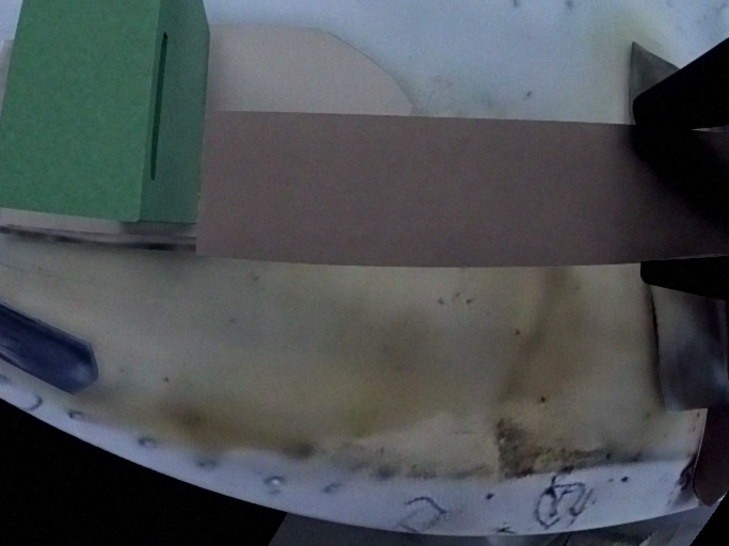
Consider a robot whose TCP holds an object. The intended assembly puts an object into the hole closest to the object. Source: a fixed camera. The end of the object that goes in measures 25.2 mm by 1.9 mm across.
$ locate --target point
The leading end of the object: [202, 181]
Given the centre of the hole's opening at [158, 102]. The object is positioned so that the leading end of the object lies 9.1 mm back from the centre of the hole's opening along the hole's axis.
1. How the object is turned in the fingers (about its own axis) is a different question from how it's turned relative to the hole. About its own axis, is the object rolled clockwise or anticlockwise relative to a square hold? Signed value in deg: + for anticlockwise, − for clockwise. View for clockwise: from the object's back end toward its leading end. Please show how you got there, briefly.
Across its leading end, its midline runs from [196, 254] to [208, 111]
Square in the fingers, that would run from [195, 254] to [208, 111]
So it's rolled about 1° anticlockwise
Answer: 1
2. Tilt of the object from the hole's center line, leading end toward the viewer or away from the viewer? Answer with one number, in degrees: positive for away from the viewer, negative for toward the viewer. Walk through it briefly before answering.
If it were straight, the object would be seen about 83° from end-on
It's seen about 73° from end-on
Its back end leans 83 - 73 = 10° toward the viewer, so its leading end points away from the viewer
Answer: 10
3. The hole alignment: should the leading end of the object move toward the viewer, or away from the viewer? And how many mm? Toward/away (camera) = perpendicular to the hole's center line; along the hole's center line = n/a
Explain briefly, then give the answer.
Leading end at [202, 181], hole at [158, 102]
Gap along the axis ≈ 9.1 mm
Pushed straight in, it lands at [150, 178]
Its miss has a component of 4.2 px toward the viewer
Scale that way ≈ 1.26 px/mm
Offset = 4.2 / 1.26 = 3.3 mm
Answer: away, 3.3 mm
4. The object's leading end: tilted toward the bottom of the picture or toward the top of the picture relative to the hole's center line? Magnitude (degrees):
down, 2°
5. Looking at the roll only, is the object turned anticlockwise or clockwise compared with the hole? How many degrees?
clockwise, 1°
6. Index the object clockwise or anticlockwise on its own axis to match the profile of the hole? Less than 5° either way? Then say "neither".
neither
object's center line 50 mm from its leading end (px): [494, 191]
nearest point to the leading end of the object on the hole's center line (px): [208, 104]
